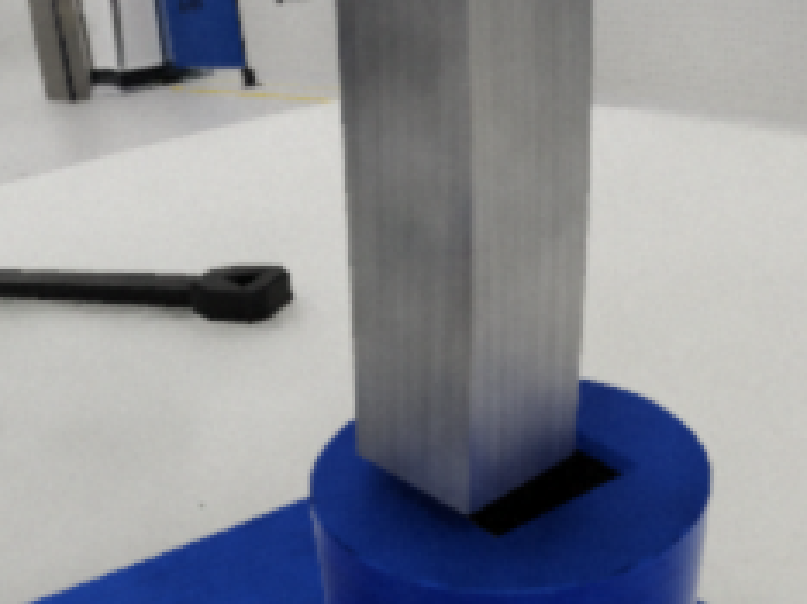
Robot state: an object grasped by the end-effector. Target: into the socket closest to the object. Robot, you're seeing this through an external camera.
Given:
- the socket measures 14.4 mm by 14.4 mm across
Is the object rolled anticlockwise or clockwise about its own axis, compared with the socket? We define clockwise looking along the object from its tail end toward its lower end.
Anticlockwise

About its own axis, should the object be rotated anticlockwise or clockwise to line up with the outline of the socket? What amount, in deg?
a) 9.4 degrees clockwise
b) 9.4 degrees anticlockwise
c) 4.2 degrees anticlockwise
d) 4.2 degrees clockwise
a

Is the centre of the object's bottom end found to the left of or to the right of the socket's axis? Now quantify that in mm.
Left, 3.9 mm

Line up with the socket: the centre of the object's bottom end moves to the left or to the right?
Right

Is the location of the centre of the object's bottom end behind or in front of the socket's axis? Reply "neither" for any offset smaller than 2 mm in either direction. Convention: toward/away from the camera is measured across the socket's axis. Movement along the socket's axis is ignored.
neither
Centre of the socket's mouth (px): (510, 462)
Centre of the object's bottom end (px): (465, 457)
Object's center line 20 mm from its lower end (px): (467, 237)
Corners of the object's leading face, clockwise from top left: (353, 456), (463, 405), (577, 457), (467, 522)
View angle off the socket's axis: 58.2 degrees
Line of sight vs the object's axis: 59.1 degrees
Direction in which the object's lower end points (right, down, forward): [0.06, 0.91, 0.41]
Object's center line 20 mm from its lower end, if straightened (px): (451, 238)
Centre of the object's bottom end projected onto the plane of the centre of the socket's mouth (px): (466, 469)
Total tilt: 3.7 degrees
